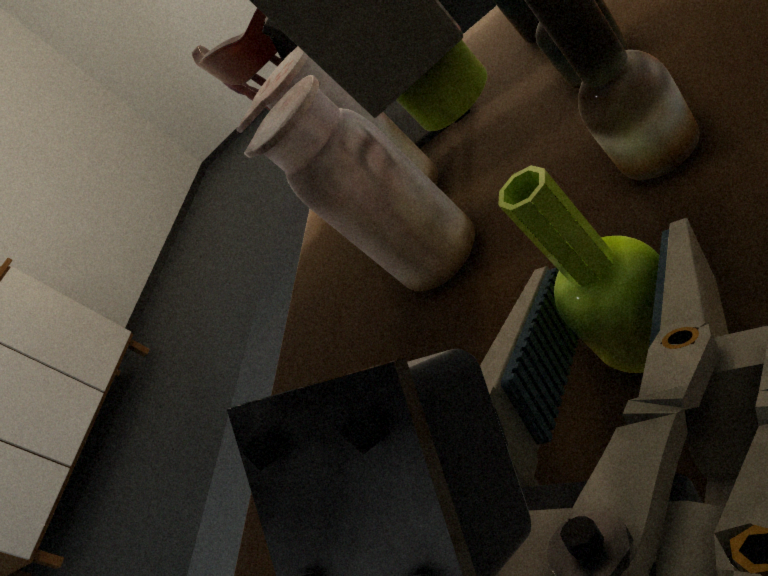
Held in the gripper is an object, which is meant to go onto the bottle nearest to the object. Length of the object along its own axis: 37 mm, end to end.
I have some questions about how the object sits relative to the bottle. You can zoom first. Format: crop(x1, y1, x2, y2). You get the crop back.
crop(380, 30, 600, 250)
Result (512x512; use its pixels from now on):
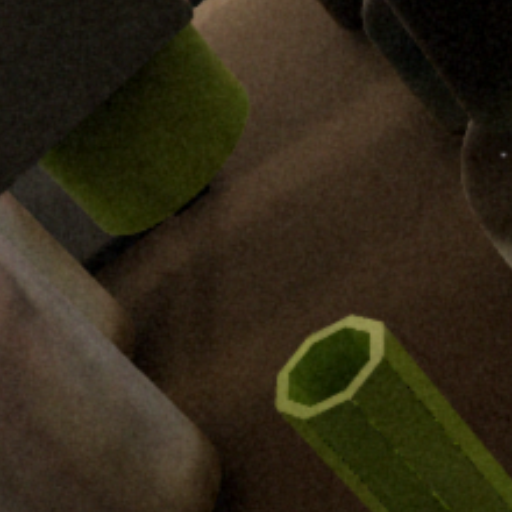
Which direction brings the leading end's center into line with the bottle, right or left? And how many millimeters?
Left, 2 mm
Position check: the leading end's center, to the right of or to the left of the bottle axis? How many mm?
Right, 2 mm
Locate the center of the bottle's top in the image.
x=327, y=366
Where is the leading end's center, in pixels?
x=176, y=165
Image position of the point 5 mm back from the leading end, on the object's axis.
x=140, y=124
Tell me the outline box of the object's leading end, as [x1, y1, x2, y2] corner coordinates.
[104, 91, 254, 240]
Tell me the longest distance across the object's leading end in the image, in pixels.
200 px
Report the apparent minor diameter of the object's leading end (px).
73 px
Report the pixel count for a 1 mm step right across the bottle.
10.6
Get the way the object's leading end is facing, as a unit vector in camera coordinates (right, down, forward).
[0.69, 0.54, 0.49]
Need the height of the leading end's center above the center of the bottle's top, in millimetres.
27 mm
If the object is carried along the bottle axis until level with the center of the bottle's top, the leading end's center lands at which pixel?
x=342, y=355
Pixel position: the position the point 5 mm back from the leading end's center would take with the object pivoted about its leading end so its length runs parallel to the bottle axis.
x=140, y=124
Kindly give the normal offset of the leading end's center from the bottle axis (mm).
2 mm
